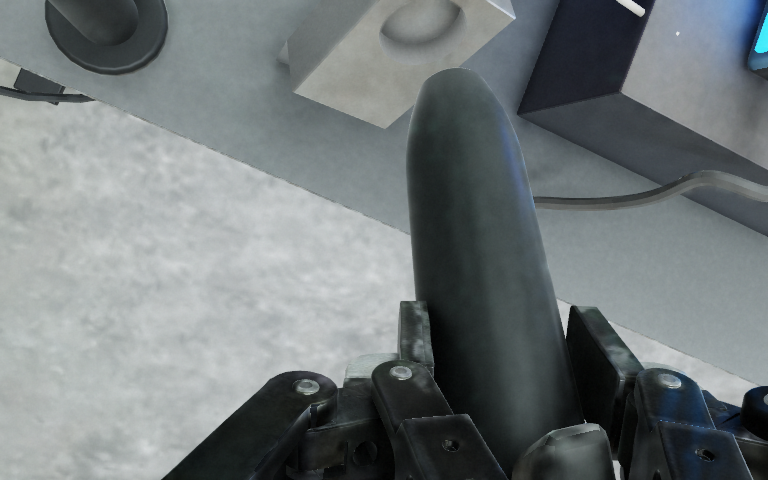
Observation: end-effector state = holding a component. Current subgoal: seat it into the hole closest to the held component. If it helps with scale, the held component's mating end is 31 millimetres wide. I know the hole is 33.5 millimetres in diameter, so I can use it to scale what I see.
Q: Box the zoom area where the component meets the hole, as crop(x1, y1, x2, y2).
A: crop(190, 0, 630, 440)
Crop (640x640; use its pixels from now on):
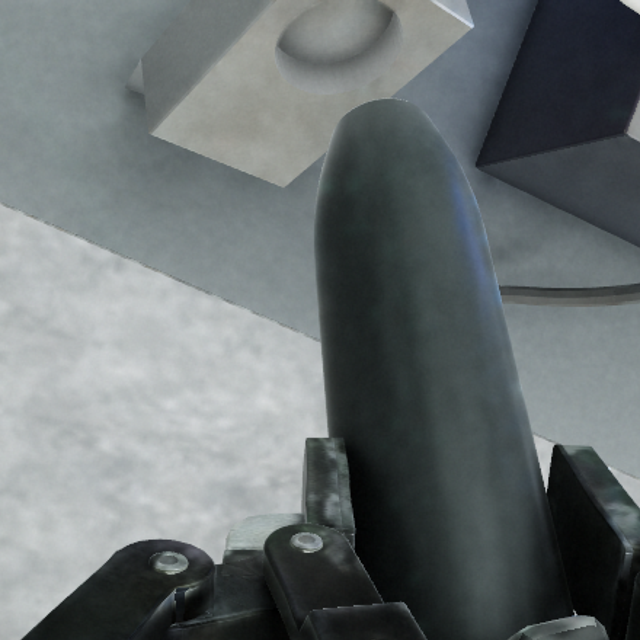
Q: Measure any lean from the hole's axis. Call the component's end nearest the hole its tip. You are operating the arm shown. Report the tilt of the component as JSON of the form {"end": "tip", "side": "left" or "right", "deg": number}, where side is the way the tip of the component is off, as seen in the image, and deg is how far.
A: {"end": "tip", "side": "right", "deg": 3}
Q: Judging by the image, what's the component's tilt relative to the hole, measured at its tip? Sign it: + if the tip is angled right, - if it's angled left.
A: 3°
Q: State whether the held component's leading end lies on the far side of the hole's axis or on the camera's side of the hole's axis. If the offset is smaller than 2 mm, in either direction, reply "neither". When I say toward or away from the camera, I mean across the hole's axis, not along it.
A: Far side
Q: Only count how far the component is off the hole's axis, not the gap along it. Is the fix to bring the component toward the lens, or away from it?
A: Toward the lens, 6.1 mm.
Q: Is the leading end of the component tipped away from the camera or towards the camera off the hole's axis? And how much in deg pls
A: 8 degrees away
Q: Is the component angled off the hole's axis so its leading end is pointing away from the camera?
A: Yes
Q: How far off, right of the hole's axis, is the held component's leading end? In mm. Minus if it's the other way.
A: 5.2
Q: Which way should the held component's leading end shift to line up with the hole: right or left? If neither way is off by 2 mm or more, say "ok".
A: Left
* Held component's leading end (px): (381, 134)
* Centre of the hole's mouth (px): (339, 48)
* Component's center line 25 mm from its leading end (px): (392, 208)
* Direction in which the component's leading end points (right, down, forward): [-0.05, -0.83, 0.56]
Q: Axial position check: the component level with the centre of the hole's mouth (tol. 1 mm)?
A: No
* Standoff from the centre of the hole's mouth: 25.5 mm
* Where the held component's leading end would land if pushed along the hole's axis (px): (362, 58)
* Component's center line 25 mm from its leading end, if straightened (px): (401, 216)
